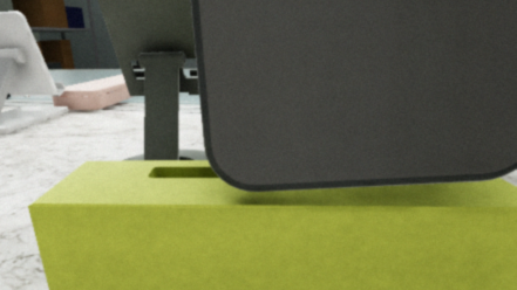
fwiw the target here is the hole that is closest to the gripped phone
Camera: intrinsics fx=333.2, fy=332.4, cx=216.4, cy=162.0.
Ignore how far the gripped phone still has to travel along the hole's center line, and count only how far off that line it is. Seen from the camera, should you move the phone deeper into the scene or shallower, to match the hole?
Deeper
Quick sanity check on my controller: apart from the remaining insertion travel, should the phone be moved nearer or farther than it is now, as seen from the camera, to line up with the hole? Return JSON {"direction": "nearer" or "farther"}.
{"direction": "farther"}
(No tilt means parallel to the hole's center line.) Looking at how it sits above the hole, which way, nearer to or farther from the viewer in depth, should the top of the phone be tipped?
Toward the viewer
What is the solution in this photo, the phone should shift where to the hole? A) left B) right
A
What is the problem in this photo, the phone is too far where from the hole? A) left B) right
B
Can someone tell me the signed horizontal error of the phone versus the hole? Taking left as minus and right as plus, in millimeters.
+23 mm
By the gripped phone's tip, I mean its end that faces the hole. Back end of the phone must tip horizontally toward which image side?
Right
